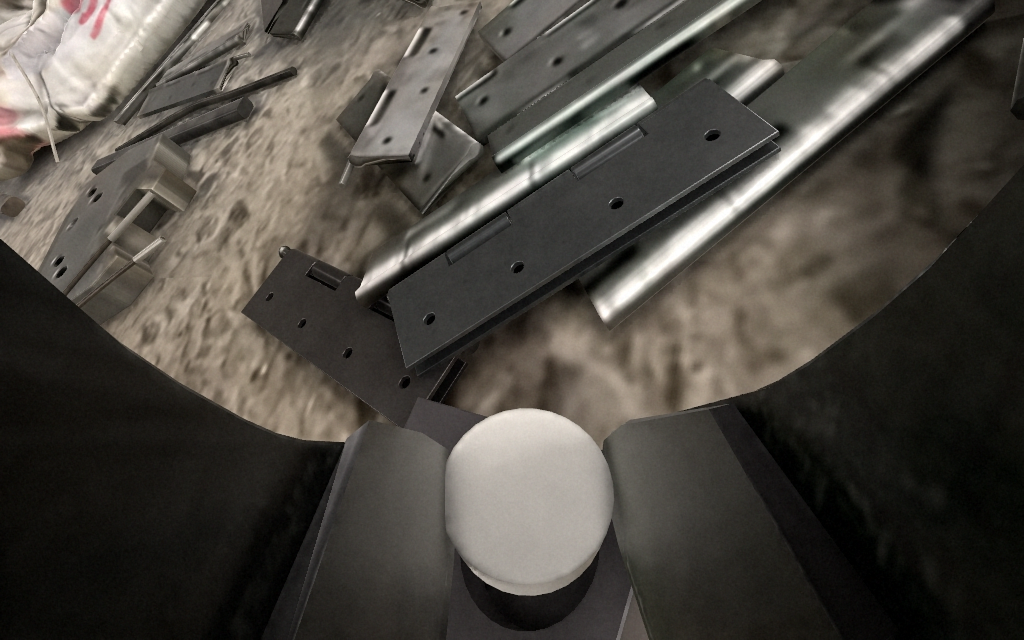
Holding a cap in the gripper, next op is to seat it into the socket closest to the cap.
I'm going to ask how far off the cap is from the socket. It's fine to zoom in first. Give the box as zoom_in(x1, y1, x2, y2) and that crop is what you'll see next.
zoom_in(370, 240, 770, 640)
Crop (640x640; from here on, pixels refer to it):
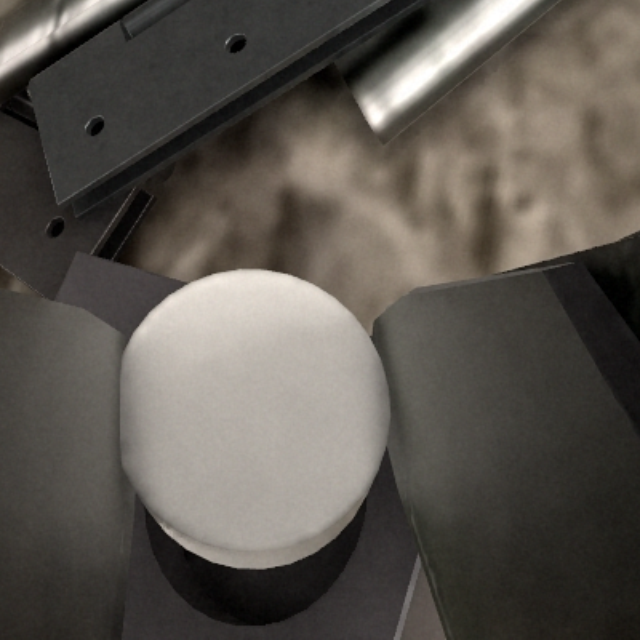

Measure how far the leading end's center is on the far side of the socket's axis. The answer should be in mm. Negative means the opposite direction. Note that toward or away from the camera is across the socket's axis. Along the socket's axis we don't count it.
-4

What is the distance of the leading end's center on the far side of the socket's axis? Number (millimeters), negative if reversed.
-4

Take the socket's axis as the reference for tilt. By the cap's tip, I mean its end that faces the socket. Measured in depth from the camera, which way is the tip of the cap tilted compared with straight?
Away from the camera

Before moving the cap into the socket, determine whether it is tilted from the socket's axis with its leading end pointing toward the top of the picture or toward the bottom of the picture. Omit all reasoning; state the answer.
Down
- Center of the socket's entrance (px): (249, 483)
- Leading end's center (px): (252, 431)
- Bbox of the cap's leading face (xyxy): [130, 314, 376, 569]
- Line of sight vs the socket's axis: 27°
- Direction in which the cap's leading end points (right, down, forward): [0.04, 0.55, 0.83]
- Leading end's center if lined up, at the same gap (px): (205, 466)
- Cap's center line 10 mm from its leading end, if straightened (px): (213, 412)
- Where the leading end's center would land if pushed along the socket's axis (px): (293, 451)
